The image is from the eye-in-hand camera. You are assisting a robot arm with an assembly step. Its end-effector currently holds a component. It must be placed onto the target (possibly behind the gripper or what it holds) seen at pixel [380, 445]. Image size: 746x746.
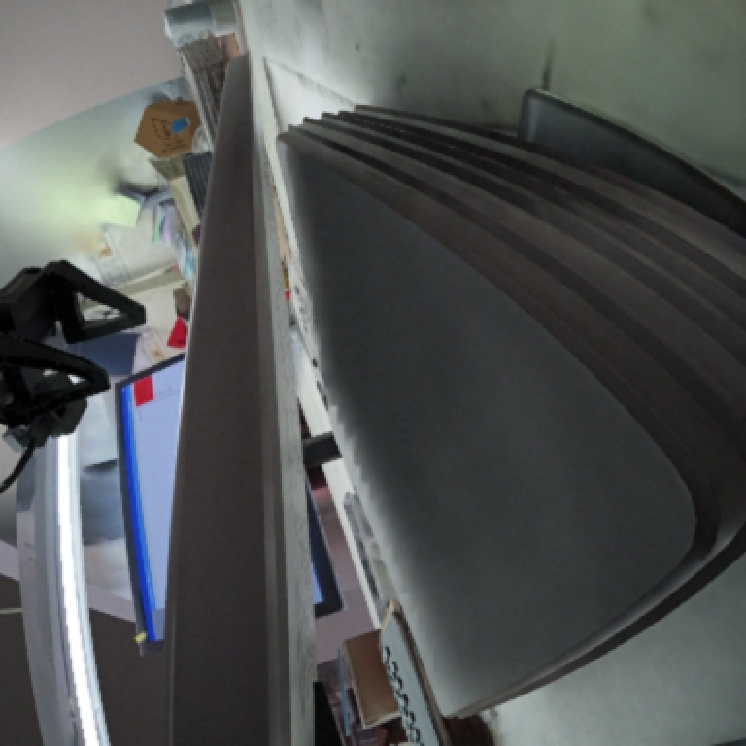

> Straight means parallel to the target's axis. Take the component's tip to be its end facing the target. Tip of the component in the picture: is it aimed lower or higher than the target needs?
lower
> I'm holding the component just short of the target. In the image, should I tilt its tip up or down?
Up
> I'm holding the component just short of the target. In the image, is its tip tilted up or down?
Down
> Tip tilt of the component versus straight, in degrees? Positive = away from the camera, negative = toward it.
-2°
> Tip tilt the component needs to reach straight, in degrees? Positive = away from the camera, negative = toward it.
+2°
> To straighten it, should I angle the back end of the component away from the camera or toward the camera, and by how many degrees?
Toward the camera, 2 degrees
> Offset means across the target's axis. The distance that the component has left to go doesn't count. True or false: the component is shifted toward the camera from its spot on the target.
True
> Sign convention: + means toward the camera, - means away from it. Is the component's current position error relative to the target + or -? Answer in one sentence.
The error is +.
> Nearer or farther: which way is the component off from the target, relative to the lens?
Nearer
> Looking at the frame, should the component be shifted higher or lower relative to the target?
Lower
